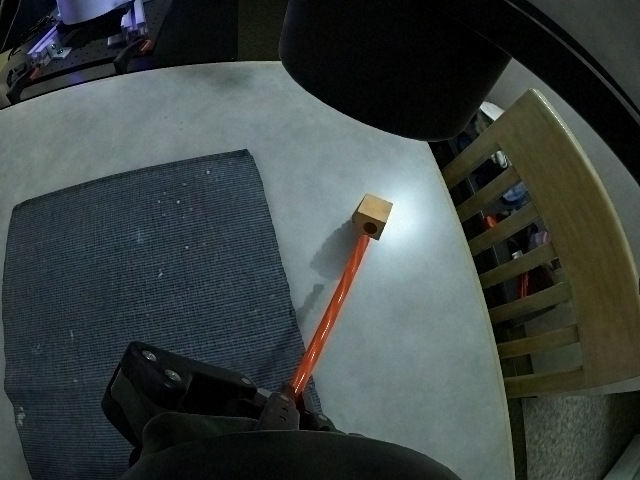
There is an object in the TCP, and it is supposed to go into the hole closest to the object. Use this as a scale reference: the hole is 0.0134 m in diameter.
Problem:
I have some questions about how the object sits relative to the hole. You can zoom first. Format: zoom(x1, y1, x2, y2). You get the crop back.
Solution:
zoom(320, 180, 420, 280)
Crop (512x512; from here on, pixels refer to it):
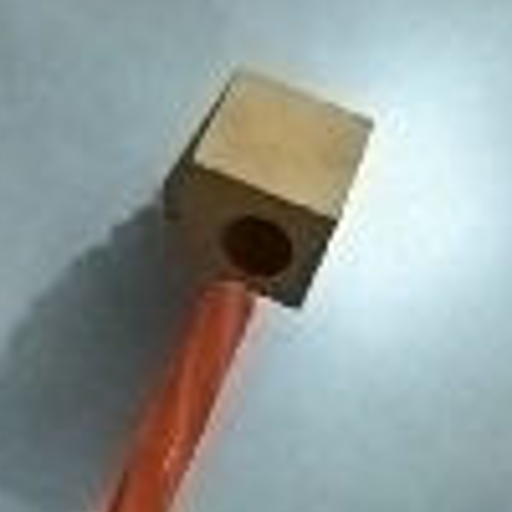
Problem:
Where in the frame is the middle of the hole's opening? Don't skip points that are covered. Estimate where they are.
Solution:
(257, 246)
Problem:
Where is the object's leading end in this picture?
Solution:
(231, 299)
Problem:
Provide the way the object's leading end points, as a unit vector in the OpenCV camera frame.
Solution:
[0.37, -0.61, 0.70]
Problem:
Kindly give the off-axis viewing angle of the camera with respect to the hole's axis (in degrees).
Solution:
41°
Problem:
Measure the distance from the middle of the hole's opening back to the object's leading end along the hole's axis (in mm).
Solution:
13 mm
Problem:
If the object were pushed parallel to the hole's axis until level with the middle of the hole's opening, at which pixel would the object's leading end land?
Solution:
(251, 254)
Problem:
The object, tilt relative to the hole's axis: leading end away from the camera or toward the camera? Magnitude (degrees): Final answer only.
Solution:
Away, 2°
